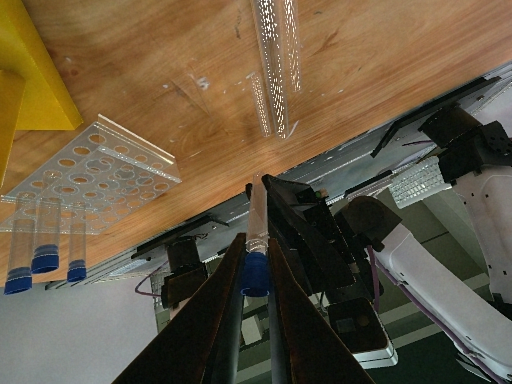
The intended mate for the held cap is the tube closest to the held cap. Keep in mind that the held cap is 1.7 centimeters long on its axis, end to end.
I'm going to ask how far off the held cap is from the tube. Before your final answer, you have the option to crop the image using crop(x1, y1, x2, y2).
crop(200, 220, 300, 320)
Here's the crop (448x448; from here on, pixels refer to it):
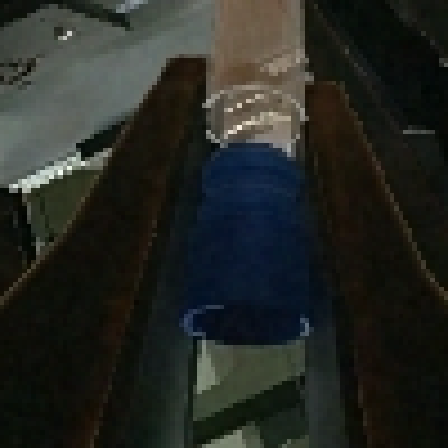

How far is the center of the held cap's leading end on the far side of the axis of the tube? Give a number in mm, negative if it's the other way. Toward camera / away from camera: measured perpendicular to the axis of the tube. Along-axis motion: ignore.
2.1

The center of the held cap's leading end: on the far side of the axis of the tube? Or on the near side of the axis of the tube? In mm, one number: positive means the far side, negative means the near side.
2.1

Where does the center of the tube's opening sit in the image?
(253, 121)

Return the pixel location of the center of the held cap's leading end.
(252, 161)

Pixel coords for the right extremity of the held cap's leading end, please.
(301, 163)

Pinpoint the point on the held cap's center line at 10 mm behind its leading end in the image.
(248, 254)

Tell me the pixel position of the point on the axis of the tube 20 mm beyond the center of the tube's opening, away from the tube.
(244, 297)

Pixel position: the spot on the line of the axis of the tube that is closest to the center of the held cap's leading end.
(251, 150)

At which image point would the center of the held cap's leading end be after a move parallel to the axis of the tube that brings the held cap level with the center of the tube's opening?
(253, 132)

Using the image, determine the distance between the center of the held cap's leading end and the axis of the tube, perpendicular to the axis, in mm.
2.1 mm

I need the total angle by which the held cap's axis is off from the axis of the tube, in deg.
9 deg
